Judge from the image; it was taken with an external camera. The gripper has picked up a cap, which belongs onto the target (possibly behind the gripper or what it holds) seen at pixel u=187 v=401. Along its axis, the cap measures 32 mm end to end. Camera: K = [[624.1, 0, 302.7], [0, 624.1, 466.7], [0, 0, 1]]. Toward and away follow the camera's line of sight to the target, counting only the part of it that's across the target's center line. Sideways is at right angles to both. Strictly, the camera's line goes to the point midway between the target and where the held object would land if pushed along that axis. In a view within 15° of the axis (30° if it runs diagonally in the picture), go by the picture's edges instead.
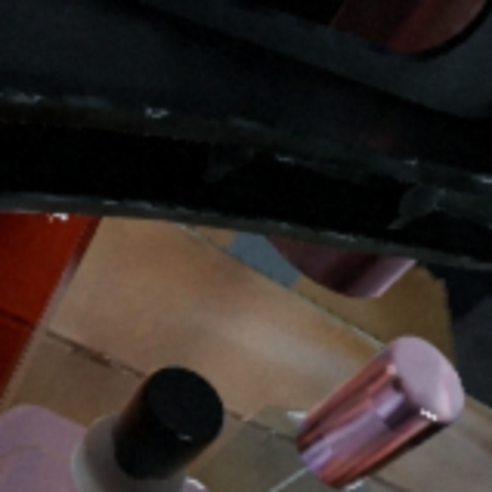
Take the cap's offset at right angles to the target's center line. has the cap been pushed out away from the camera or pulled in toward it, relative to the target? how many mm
pushed out away from the camera, 6 mm
